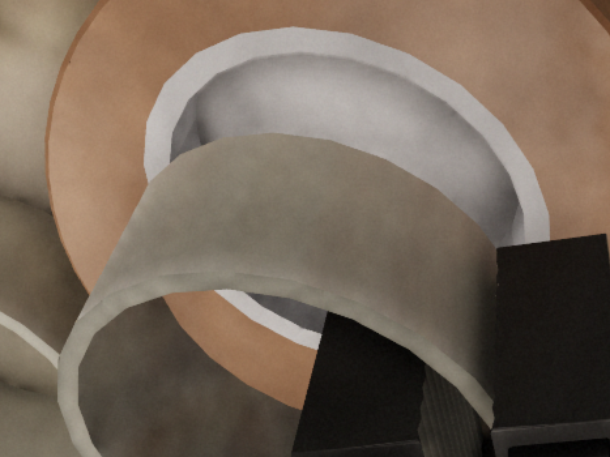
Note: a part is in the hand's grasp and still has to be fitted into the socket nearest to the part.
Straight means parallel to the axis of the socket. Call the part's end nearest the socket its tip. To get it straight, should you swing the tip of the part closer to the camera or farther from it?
farther
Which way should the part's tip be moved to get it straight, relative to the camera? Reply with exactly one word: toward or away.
away
